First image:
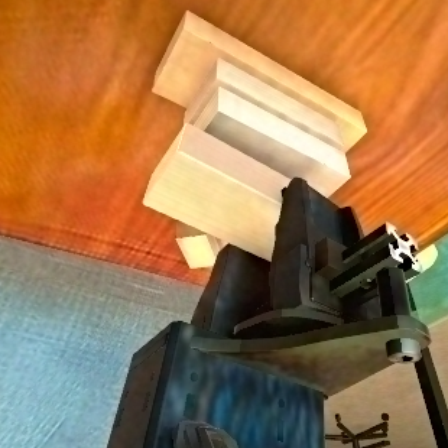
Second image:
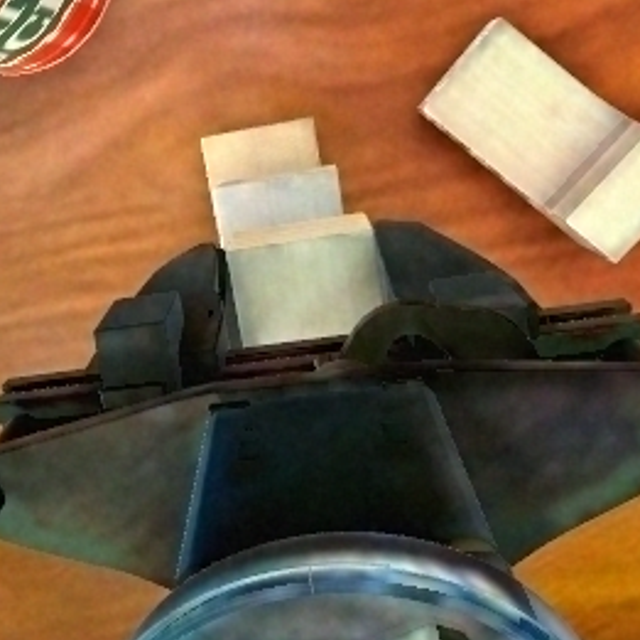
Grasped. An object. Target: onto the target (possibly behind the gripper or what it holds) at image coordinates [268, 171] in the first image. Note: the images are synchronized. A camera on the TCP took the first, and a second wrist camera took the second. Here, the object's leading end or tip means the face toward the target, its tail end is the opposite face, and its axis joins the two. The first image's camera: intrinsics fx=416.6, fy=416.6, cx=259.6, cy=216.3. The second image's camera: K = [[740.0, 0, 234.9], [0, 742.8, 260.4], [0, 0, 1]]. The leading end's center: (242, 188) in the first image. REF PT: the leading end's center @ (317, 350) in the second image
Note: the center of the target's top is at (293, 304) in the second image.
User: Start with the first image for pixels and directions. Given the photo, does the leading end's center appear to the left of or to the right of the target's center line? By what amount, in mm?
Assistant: 9.9 mm left
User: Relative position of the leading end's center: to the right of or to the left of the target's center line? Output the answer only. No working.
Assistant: Left
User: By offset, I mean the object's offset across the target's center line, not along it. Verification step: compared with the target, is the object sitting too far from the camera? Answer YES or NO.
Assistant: NO
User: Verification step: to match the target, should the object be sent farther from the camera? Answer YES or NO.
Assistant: YES
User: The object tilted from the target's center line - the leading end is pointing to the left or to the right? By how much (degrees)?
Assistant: 6° right
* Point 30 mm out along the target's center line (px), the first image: (273, 232)
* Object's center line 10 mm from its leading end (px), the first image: (240, 208)
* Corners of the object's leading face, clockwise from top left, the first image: (186, 120), (332, 201), (285, 239), (151, 175)
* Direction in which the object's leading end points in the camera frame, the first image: [0.07, -0.75, 0.66]
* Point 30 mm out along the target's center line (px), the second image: (286, 343)
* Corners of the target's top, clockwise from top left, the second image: (211, 187), (338, 167), (373, 417), (253, 430)
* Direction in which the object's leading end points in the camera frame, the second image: [0.06, -0.29, 0.95]
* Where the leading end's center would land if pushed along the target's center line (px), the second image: (317, 338)
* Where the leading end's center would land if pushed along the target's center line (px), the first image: (242, 170)
